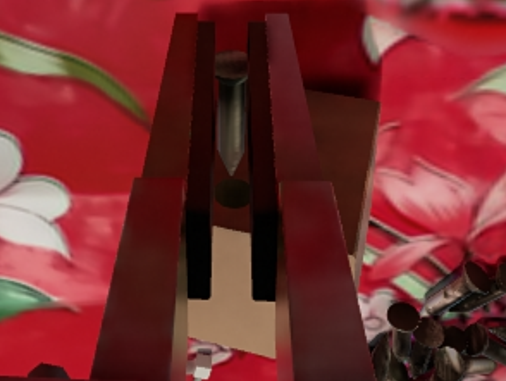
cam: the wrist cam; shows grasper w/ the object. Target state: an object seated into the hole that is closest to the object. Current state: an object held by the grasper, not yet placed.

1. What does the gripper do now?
Shift the object 3.5 mm away from the camera. Then push it straight in.
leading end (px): (231, 174)
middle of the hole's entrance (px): (233, 193)
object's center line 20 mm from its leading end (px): (231, 84)
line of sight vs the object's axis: 48°
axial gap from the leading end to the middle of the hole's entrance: 8.0 mm
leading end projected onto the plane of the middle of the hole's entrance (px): (231, 207)
